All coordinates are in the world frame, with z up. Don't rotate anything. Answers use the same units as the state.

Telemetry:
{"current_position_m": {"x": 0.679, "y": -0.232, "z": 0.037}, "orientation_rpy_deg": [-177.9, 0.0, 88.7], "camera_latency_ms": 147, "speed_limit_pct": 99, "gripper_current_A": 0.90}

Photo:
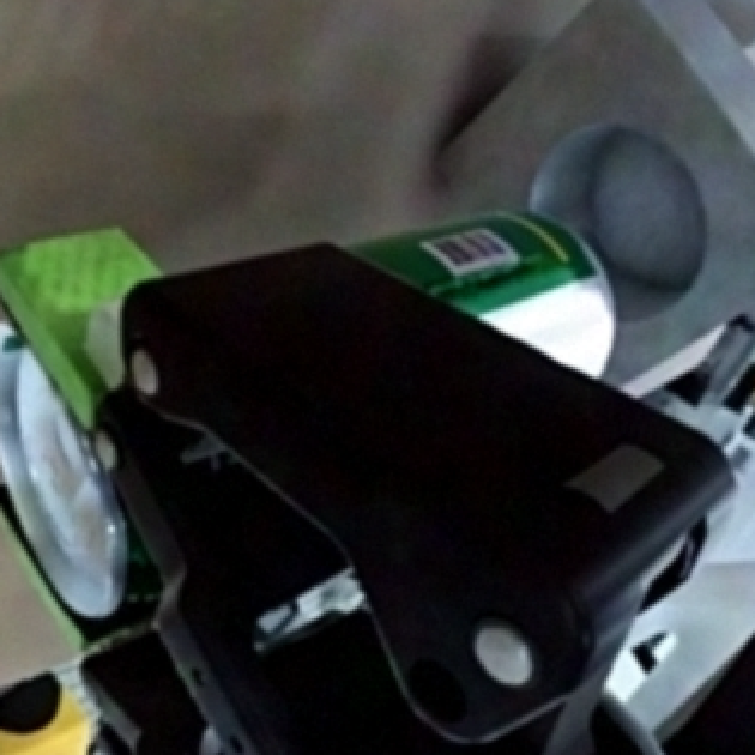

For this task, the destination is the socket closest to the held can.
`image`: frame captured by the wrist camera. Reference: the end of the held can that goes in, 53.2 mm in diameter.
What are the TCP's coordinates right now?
{"x": 0.679, "y": -0.232, "z": 0.037}
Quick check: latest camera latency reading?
147 ms
